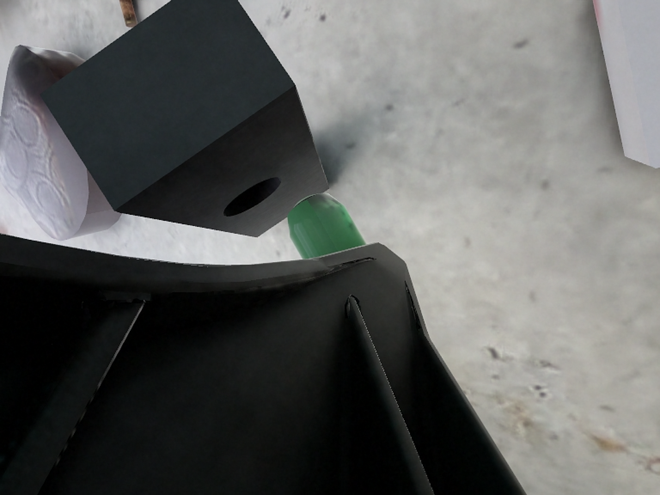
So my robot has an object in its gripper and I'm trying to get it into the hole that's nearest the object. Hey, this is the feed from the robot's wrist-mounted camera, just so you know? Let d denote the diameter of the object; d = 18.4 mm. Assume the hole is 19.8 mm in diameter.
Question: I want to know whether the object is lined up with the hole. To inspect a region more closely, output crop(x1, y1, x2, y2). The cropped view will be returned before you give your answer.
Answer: crop(160, 50, 370, 260)
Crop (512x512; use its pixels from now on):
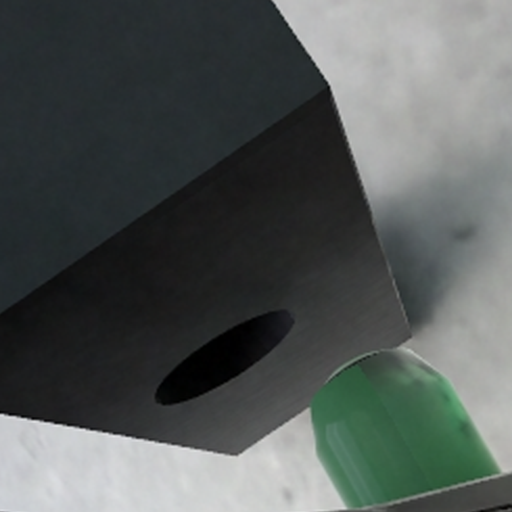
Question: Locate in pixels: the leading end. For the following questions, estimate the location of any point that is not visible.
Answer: x=353, y=366
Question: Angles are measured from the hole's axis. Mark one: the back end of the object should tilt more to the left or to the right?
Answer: right
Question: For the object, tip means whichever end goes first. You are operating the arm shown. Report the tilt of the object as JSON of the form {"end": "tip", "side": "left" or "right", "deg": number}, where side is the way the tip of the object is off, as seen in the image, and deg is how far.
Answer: {"end": "tip", "side": "right", "deg": 4.0}
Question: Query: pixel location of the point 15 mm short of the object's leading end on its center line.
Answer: x=414, y=472
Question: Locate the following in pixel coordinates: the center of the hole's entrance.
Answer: x=226, y=358
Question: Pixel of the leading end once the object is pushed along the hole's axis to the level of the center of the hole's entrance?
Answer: x=309, y=302
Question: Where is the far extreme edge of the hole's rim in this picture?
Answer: x=241, y=373
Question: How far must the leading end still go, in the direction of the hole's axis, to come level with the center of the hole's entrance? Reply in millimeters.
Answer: 9.5 mm
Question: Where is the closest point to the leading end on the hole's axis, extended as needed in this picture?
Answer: x=269, y=423
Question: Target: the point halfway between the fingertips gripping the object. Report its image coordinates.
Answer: x=444, y=509
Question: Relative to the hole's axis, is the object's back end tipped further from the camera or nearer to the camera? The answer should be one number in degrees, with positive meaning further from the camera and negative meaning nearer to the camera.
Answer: -6.2
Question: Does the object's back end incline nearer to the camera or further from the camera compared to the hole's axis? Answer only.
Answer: Nearer
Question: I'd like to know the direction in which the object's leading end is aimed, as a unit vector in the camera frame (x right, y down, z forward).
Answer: [-0.49, -0.86, 0.16]
